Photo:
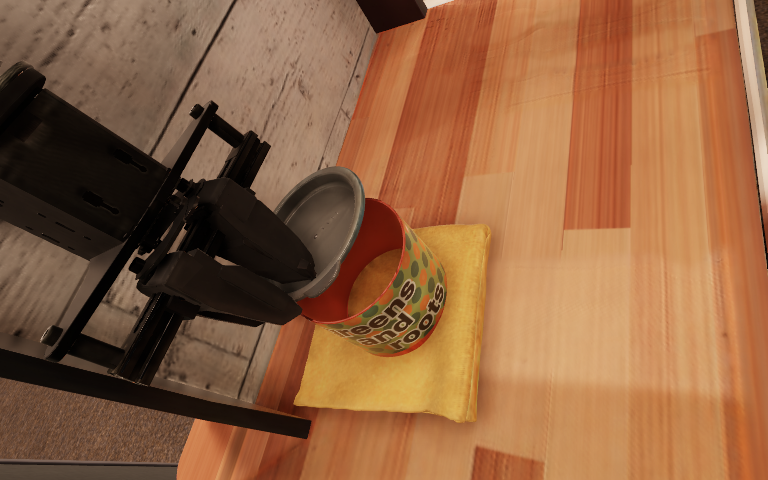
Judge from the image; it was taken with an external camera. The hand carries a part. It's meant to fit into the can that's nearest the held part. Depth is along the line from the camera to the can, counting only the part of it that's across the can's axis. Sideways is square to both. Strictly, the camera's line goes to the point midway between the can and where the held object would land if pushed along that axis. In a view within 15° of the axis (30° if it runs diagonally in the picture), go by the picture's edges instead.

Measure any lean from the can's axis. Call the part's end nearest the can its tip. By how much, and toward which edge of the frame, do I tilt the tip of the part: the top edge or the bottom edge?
5° toward the bottom edge
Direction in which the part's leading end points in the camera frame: [0.61, 0.45, 0.65]
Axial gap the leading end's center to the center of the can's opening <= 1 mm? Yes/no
No
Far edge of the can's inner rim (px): (307, 229)
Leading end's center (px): (314, 237)
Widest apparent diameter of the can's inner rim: 135 px
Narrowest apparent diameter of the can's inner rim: 97 px
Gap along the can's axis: 14 mm
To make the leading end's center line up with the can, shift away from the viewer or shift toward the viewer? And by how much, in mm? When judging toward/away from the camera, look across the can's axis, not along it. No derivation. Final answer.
6 mm toward
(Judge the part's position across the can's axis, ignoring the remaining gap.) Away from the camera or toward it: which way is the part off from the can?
away
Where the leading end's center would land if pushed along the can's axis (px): (332, 252)
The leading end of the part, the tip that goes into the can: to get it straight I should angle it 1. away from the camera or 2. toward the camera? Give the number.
1
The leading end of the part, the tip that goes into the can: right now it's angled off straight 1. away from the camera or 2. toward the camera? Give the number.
2
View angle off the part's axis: 57 deg
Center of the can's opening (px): (342, 256)
